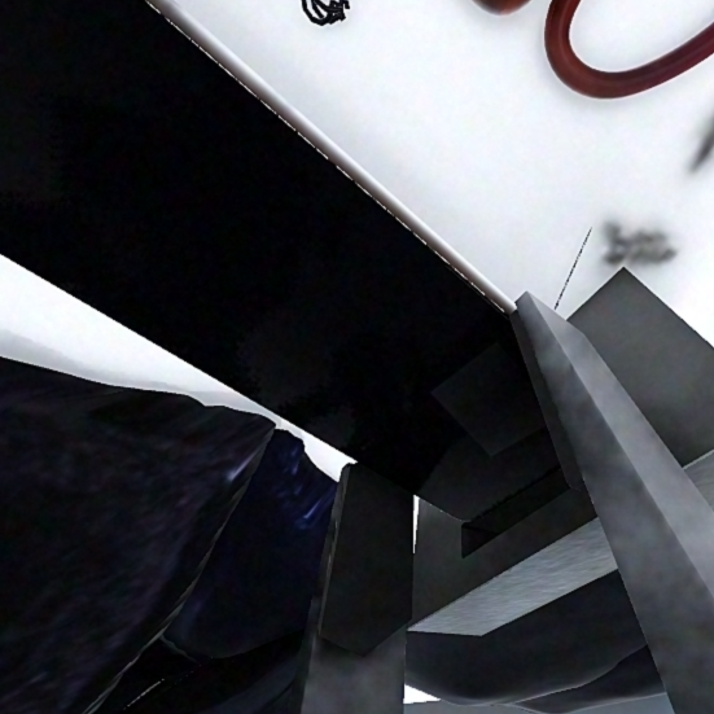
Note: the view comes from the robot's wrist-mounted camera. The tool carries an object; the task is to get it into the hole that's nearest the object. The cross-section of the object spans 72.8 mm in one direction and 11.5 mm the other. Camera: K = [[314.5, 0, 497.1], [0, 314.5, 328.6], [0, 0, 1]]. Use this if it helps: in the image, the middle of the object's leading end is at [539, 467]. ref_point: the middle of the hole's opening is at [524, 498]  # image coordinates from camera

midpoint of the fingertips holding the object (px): [451, 411]
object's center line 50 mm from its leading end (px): [420, 384]
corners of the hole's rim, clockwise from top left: [461, 524], [596, 426], [612, 460], [461, 559]
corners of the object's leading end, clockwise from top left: [477, 494], [614, 403], [625, 430], [473, 524]
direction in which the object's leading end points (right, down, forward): [0.74, 0.62, 0.28]
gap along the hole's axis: 5.6 mm
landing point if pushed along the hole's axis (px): [550, 472]
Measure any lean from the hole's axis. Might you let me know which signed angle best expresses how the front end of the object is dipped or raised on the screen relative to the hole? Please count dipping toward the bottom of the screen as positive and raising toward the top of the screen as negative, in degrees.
+10.3°
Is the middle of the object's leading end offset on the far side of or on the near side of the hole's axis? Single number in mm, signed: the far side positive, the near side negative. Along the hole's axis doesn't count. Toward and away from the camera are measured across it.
-9.1
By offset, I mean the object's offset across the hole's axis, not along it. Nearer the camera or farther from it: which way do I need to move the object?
Farther from it.
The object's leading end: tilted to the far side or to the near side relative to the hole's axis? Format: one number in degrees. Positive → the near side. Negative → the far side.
6.3
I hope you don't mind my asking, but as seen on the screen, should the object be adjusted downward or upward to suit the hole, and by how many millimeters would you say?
Downward, 10.8 mm
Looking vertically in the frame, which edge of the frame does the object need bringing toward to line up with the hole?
The bottom edge
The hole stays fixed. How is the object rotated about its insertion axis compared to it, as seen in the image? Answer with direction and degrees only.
clockwise 1.8 degrees
